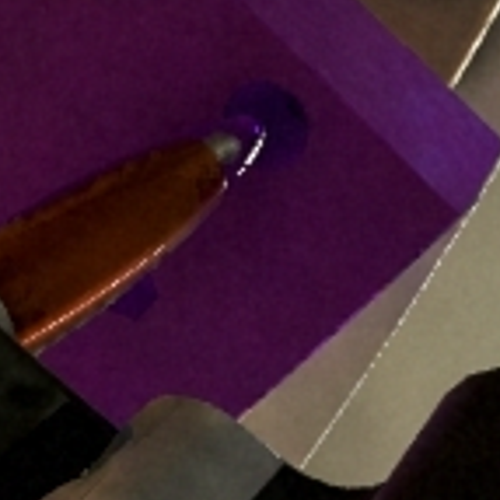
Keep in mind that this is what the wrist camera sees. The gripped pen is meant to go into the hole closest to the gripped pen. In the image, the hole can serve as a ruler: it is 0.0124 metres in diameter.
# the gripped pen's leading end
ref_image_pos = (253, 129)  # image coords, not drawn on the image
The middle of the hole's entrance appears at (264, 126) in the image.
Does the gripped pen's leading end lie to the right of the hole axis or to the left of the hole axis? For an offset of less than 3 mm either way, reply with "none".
none
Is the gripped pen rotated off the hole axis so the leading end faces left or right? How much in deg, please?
7 degrees right
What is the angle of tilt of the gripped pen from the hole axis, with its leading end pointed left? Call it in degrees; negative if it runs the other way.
-7
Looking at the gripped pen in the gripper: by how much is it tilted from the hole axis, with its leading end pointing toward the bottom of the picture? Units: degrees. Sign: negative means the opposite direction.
-7
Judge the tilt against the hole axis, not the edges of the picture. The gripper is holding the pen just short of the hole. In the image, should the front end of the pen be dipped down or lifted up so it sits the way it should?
down
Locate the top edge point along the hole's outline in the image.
(265, 80)
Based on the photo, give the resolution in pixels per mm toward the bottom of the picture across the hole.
7.2
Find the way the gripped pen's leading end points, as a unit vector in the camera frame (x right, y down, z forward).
[0.55, -0.28, 0.78]
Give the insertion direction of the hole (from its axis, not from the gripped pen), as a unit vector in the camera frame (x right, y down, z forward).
[0.45, -0.18, 0.88]
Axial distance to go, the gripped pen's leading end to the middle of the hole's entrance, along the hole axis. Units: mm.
2.1 mm
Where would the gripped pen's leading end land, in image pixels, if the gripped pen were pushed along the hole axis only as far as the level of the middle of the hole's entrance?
(259, 126)
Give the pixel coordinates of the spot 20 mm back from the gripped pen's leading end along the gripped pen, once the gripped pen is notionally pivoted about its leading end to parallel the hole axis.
(186, 172)
